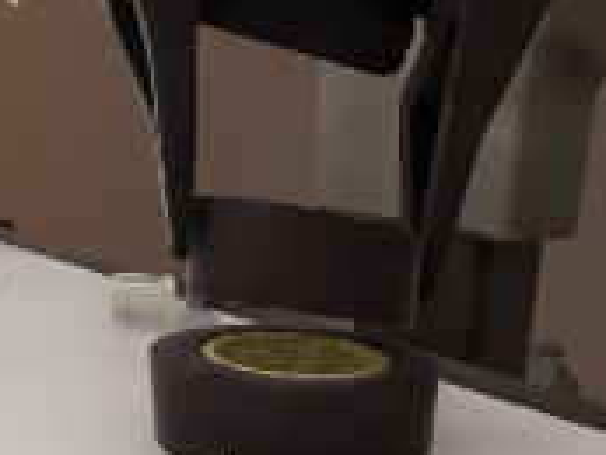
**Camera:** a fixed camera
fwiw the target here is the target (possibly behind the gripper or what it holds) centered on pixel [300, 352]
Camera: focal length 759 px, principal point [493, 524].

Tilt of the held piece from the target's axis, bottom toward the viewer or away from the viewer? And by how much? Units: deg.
toward, 10.1 deg
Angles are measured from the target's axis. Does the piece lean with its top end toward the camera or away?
away
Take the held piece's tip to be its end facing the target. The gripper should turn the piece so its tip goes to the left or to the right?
So the tip goes to the right.
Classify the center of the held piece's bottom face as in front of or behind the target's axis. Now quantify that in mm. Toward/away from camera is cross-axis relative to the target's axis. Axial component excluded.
Can't tell exactly from this view: somewhere between 2 mm in front and 12 mm behind. A closer look or another angle would help.
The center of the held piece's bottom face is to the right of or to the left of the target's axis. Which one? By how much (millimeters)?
0 mm
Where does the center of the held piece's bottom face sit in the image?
[303, 313]
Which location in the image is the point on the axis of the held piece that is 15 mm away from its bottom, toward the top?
[309, 242]
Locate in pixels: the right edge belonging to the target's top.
[438, 361]
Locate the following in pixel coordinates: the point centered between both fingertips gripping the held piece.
[309, 276]
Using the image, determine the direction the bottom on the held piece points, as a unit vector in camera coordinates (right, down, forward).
[-0.15, 0.96, 0.23]
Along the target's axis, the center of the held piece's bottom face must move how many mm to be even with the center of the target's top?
8 mm
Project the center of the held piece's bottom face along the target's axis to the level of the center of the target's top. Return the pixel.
[302, 349]
